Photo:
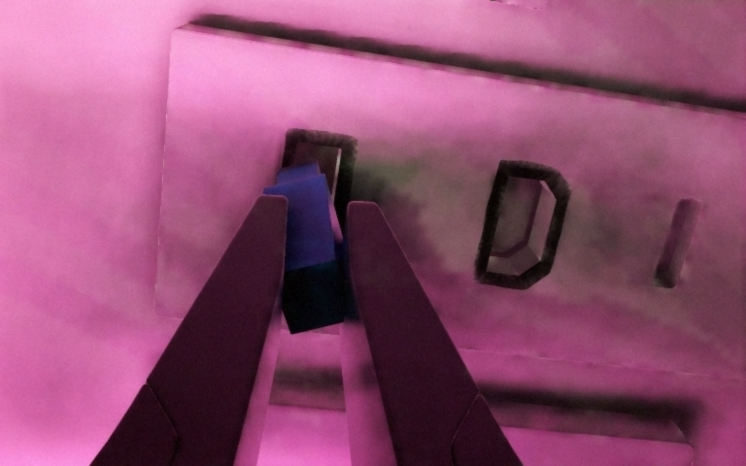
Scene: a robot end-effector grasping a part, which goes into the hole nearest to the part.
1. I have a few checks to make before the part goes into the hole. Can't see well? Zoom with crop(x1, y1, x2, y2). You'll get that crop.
crop(190, 70, 470, 350)
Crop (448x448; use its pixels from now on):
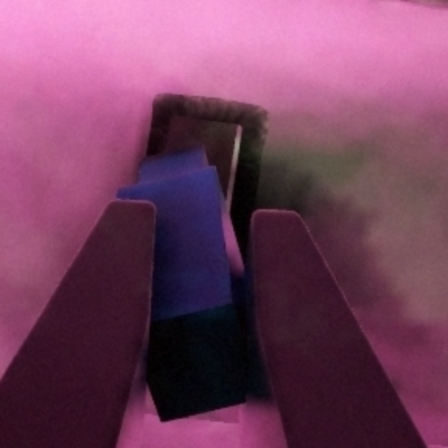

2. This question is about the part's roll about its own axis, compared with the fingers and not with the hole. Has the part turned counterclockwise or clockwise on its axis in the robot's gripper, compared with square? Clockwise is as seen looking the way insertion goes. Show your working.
Across its leading end, its midline runs from (166, 238) to (225, 223)
Square in the fingers, that would run from (164, 229) to (226, 232)
So it's rolled about 19° counterclockwise
Answer: Counterclockwise

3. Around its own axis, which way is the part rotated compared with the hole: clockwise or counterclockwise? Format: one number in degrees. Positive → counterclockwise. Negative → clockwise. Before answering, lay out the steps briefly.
Across its leading end, its midline runs from (166, 238) to (225, 223)
Matched to the hole, that would run from (165, 227) to (226, 234)
So it's rolled about 23° counterclockwise
Answer: 23

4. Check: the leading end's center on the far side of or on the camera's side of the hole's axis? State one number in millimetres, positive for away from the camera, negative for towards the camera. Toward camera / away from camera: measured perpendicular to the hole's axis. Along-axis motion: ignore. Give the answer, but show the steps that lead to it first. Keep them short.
Leading end at (195, 230), hole at (194, 209)
Gap along the axis ≈ 1.8 mm
Pushed straight in, it lands at (196, 225)
Its miss has a component of 16.3 px away from the camera
Scale that way ≈ 8.98 px/mm
Offset = 16.3 / 8.98 = 1.8 mm
Answer: 1.8

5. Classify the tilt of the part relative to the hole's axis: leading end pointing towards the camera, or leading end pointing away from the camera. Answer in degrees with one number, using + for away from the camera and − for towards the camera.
-6

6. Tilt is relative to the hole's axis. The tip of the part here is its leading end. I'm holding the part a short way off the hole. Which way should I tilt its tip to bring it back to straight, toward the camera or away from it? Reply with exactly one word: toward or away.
away
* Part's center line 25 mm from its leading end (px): (196, 354)
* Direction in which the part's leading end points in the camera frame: [-0.08, -0.44, 0.89]
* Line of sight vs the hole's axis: 18°
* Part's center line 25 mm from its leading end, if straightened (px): (194, 329)
